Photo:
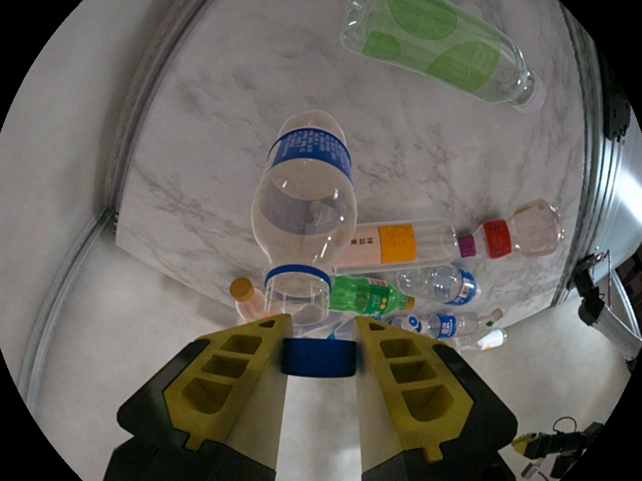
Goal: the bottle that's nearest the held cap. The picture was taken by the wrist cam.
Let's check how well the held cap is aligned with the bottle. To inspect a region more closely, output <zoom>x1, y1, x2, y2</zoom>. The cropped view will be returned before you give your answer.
<zoom>200, 270, 410, 480</zoom>
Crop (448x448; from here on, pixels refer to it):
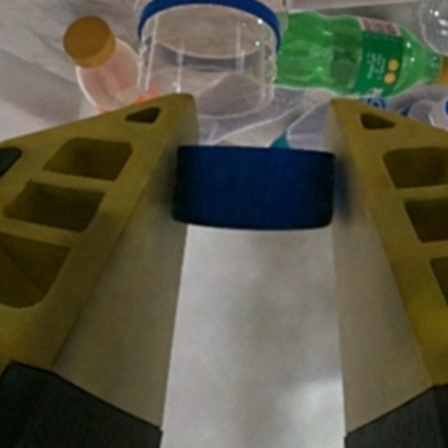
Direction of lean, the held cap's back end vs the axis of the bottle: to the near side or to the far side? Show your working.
Leading end at x=252, y=154
10 mm back along its center line: x=250, y=210
If it were straight, that would be at x=251, y=210
The difference has a component of 2.0 px to the far side
At about 1.01 px/mm, that's 2.0 / 1.01 = 2.0 mm
Its back end leans asin(2.0 / 10) = 12° that way, so its leading end points to the near side
Answer: far side
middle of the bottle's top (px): x=205, y=95
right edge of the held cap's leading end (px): x=334, y=155
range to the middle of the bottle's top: 9.2 cm
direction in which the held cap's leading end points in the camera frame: [0.04, -0.87, 0.50]
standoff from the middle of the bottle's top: 11.0 mm
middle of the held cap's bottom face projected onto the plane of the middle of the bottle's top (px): x=254, y=96
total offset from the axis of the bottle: 9.0 mm
